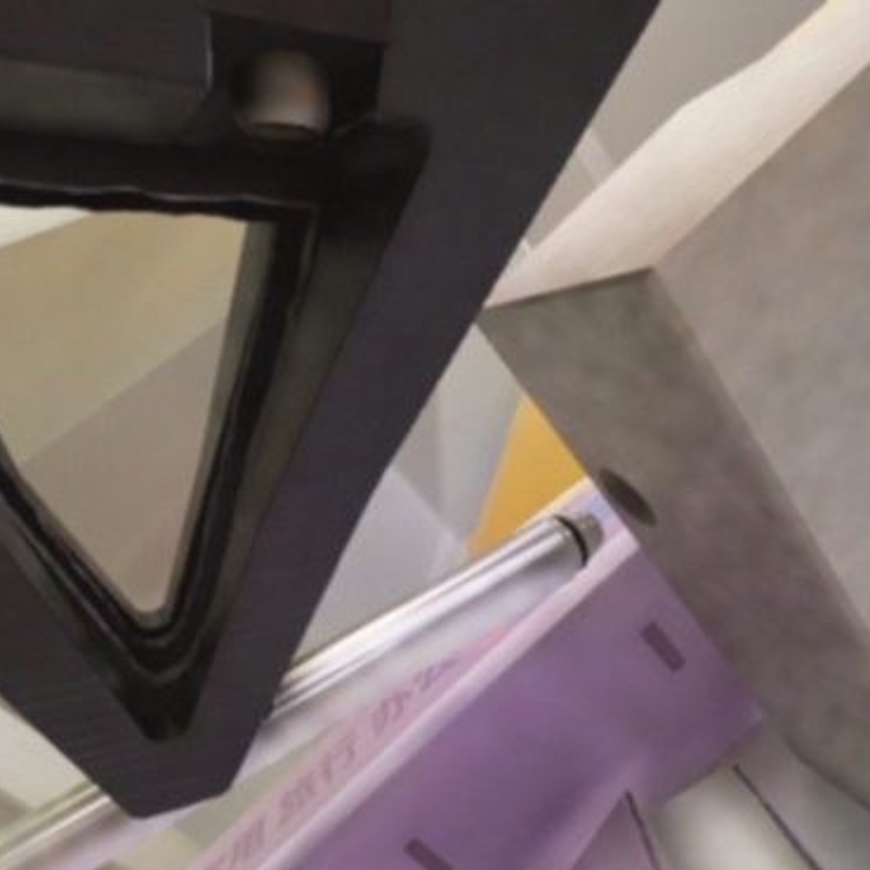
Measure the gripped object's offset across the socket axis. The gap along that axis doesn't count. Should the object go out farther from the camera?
No
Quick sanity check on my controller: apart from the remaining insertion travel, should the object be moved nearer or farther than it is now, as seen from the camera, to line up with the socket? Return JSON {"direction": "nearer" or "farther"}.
{"direction": "nearer"}
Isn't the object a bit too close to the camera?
No
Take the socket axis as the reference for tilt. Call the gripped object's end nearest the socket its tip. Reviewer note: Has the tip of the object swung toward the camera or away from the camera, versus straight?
The tip has swung 18° away from the camera.
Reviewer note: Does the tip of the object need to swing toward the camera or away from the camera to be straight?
The tip needs to swing 18° toward the camera.
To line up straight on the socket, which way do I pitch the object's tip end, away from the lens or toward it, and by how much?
Toward the lens, 18°
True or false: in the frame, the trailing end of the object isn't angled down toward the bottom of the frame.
True
